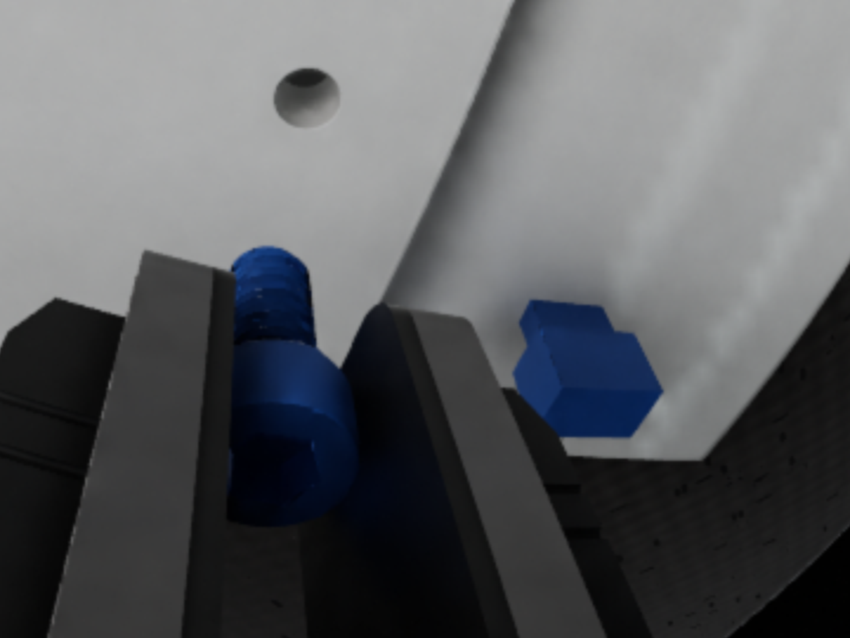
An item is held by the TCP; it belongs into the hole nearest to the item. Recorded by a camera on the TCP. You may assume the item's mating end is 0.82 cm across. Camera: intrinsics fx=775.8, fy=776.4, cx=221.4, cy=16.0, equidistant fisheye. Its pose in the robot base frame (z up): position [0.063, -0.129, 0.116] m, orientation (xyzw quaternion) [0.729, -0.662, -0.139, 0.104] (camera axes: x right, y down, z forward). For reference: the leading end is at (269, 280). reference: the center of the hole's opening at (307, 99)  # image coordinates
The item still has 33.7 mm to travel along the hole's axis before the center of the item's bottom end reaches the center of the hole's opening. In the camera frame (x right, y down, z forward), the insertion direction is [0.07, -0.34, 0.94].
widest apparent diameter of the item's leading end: 82 px
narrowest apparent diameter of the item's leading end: 69 px
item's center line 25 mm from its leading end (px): (269, 441)
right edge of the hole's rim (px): (340, 98)
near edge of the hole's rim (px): (306, 69)
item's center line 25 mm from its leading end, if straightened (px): (263, 478)
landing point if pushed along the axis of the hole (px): (272, 126)
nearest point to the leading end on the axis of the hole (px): (318, 247)

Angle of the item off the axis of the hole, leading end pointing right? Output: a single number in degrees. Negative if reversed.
-1

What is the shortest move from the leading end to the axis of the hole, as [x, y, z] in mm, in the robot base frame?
[4.7, -4.3, 0.0]

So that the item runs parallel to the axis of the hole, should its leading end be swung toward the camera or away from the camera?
toward

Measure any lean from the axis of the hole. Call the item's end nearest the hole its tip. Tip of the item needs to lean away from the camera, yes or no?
No

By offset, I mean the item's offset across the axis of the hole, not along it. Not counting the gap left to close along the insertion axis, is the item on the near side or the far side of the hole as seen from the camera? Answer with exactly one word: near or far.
far

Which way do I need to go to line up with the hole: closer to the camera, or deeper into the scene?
Closer to the camera.

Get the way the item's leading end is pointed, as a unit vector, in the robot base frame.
[-0.17, 0.00, -0.99]

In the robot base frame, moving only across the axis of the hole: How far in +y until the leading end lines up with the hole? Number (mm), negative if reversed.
-4.3
